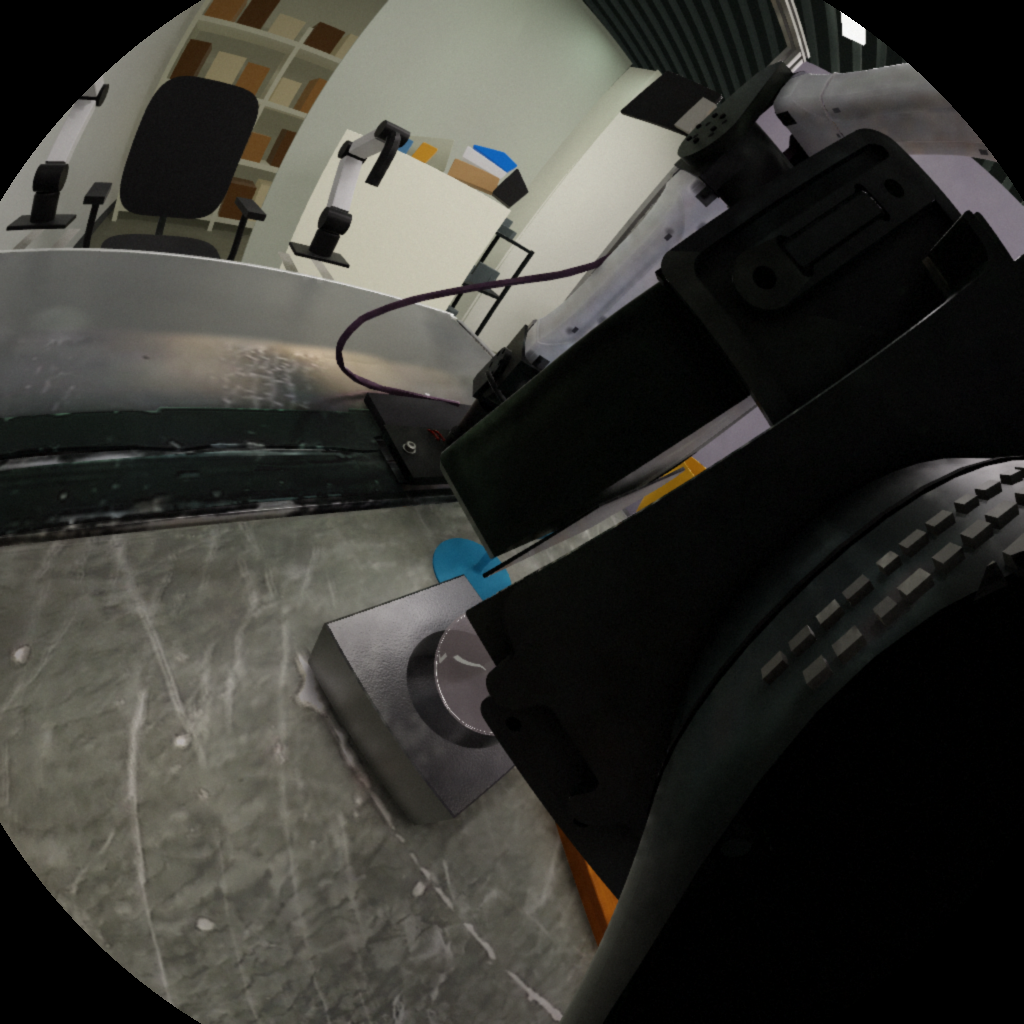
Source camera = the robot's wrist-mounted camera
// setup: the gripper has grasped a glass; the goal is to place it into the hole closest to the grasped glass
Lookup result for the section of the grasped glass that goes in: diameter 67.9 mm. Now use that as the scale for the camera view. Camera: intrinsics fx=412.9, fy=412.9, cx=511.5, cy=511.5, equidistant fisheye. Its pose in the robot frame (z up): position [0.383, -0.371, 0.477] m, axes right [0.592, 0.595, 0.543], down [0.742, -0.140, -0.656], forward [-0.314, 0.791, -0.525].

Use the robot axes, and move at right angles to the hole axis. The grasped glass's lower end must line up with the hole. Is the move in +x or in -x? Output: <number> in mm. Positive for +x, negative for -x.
-1.8
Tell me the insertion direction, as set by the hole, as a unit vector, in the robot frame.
[0.00, 0.00, -1.00]
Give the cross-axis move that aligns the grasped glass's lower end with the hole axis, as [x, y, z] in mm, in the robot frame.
[-1.8, -7.8, 0.0]
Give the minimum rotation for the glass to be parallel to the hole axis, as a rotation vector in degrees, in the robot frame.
[-15, -14, 0]
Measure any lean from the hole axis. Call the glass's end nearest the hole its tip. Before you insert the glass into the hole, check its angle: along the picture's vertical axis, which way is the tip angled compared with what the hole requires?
Up
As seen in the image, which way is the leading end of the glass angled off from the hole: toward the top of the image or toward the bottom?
top
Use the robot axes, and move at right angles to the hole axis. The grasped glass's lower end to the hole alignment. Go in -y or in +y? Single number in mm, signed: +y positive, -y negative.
-7.8
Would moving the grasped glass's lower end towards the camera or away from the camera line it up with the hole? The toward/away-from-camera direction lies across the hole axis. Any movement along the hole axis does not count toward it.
Towards
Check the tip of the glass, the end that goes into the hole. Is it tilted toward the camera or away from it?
Away from it
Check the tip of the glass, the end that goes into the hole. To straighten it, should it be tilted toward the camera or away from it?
Toward the camera
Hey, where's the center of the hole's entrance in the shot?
(468, 686)
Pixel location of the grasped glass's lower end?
(495, 670)
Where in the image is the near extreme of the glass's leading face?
(443, 705)
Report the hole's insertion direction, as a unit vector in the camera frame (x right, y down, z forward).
[-0.54, 0.66, 0.52]
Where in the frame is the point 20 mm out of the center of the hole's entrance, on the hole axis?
(487, 671)
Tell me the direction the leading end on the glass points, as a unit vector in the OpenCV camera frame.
[-0.50, 0.41, 0.76]
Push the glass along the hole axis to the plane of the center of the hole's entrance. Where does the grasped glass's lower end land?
(479, 682)
